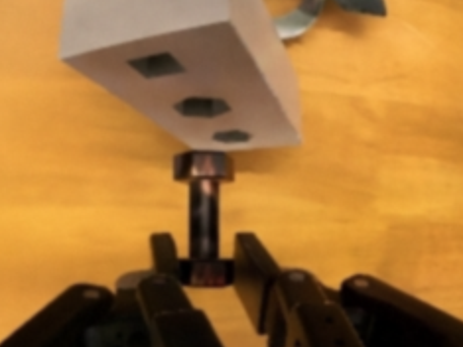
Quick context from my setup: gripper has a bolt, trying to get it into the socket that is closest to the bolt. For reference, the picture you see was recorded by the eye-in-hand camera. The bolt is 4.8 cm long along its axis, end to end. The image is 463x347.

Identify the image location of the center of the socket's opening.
(201, 107)

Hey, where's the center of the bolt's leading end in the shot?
(204, 153)

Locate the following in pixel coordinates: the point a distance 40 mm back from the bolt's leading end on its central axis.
(203, 263)

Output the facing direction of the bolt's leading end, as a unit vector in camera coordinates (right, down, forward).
[0.01, -1.00, 0.02]

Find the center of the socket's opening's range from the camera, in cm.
17.9 cm

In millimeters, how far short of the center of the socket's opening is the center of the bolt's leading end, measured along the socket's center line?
18.2 mm

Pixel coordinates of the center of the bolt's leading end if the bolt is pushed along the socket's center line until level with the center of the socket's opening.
(203, 107)

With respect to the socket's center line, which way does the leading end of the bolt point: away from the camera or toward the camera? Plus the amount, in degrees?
toward, 4.7 degrees

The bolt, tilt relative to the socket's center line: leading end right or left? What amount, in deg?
left, 0.1 degrees
